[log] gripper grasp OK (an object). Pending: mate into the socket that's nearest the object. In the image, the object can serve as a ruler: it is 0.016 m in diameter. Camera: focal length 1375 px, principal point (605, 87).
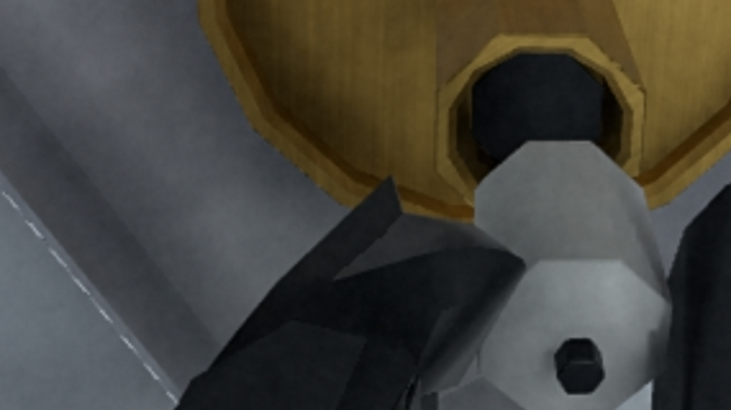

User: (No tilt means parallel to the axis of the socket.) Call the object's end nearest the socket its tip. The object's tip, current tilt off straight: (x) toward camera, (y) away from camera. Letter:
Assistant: x
